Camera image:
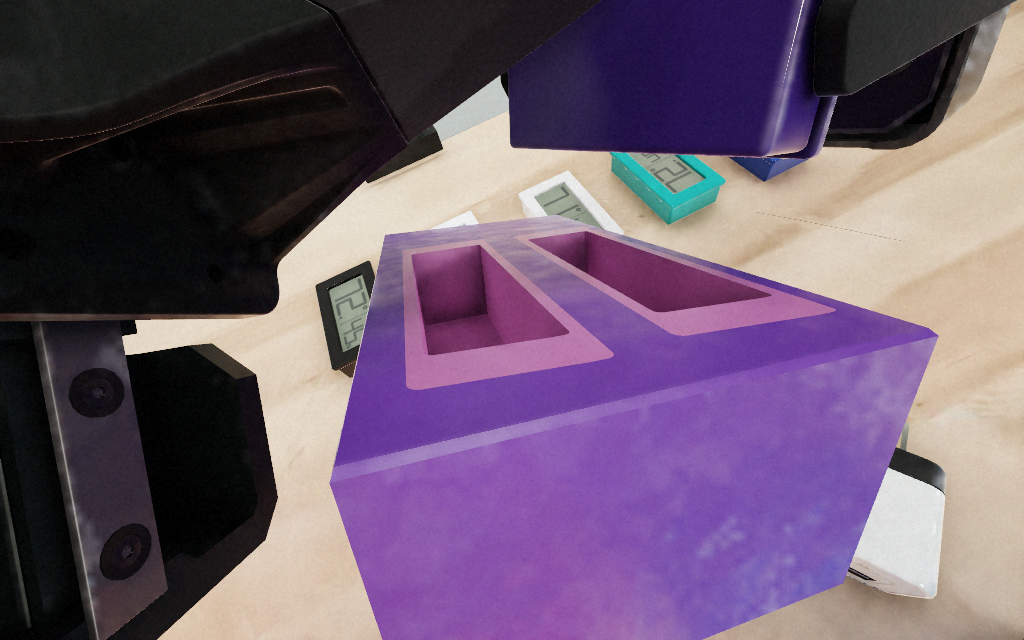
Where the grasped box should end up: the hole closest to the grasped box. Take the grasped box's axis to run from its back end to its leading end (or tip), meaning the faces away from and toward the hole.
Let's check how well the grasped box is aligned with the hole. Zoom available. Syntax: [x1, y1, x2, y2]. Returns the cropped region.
[420, 0, 990, 570]
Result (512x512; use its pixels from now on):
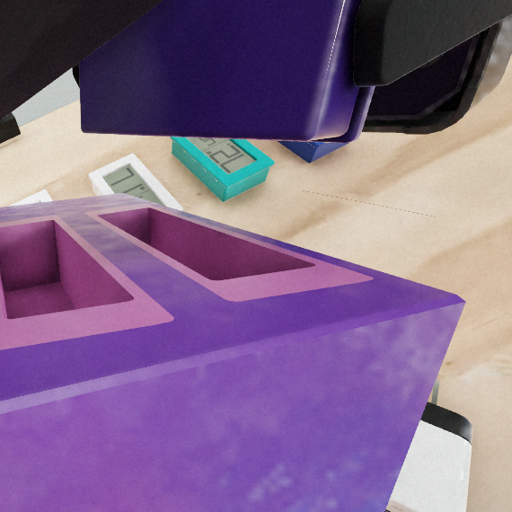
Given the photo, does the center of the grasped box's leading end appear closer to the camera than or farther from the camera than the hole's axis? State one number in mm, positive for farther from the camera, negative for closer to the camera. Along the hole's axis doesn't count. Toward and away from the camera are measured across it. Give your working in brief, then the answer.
Leading end at [185, 139], hole at [171, 231]
Gap along the axis ≈ 19.1 mm
Pushed straight in, it lands at [181, 229]
Its miss has a component of 2.5 px farther from the camera
Scale that way ≈ 1.08 px/mm
Offset = 2.5 / 1.08 = 2.3 mm
Answer: 2.3
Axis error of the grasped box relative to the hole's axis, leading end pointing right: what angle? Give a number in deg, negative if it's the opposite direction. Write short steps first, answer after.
Leading end at [185, 139]
20 mm back along its center line: [196, 21]
If it were straight, that would be at [189, 23]
The difference has a component of 6.7 px right
At about 5.72 px/mm, that's 6.7 / 5.72 = 1.2 mm
Its back end leans asin(1.2 / 20) = 3° that way, so its leading end points left
Answer: -3
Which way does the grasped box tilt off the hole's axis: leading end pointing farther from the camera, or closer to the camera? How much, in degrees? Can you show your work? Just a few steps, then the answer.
If it were straight, the grasped box would be seen about 89° from end-on
It's seen about 86° from end-on
Its back end leans 89 - 86 = 3° closer to the camera, so its leading end points farther from the camera
Answer: farther, 3°
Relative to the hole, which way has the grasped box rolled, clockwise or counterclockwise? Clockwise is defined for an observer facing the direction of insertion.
counterclockwise
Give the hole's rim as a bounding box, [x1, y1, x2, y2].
[94, 207, 318, 284]
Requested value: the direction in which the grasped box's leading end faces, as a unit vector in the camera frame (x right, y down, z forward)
[0.03, 0.89, 0.45]
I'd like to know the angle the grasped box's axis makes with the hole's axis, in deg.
5°
